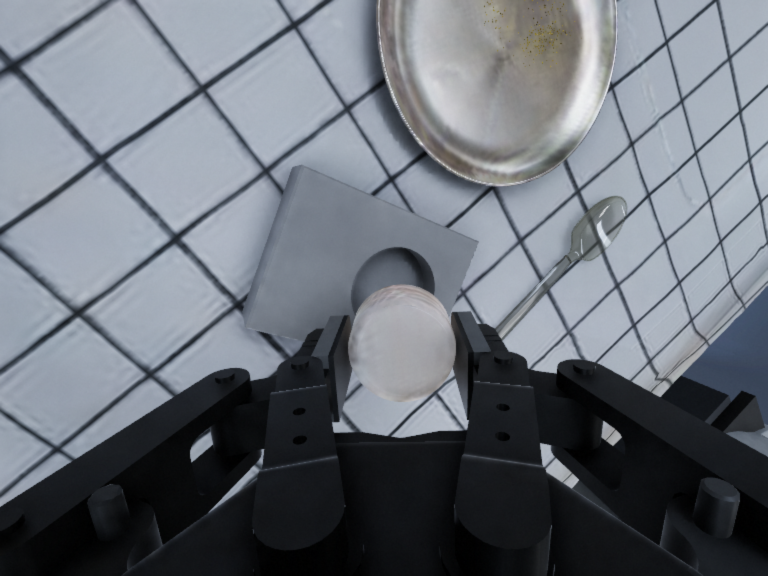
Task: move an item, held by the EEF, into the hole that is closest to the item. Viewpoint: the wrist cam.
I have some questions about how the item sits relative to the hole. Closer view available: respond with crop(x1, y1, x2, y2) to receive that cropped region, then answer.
crop(260, 210, 520, 470)
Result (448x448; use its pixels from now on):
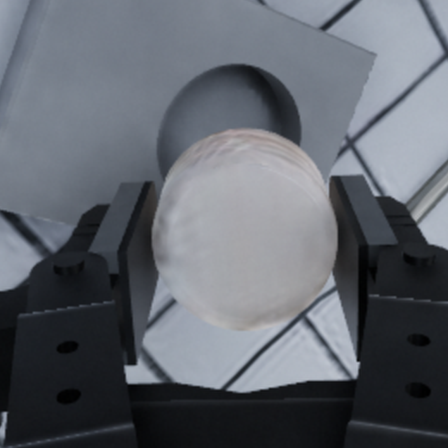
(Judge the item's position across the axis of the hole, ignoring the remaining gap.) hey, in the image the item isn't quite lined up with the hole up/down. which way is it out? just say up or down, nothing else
down
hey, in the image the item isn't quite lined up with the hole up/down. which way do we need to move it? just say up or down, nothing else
up
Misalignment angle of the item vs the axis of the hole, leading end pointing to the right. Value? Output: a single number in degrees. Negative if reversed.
24
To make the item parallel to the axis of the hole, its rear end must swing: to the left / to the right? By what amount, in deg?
right, 24 degrees
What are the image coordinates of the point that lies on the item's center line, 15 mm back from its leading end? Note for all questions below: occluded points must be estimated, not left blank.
(243, 240)
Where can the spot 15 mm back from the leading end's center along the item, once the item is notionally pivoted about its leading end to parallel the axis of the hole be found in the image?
(273, 235)
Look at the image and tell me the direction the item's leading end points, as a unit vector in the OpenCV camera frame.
[0.04, -0.30, 0.95]
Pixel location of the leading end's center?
(243, 211)
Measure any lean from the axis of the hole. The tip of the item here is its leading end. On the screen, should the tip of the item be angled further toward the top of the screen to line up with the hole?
No
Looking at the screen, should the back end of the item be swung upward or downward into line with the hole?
upward
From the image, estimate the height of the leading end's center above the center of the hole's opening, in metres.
0.0310 m
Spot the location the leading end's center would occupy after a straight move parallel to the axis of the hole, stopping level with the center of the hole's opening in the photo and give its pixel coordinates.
(196, 173)
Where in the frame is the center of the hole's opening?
(232, 144)
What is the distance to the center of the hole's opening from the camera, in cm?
18.8 cm
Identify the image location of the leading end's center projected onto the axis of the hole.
(284, 177)
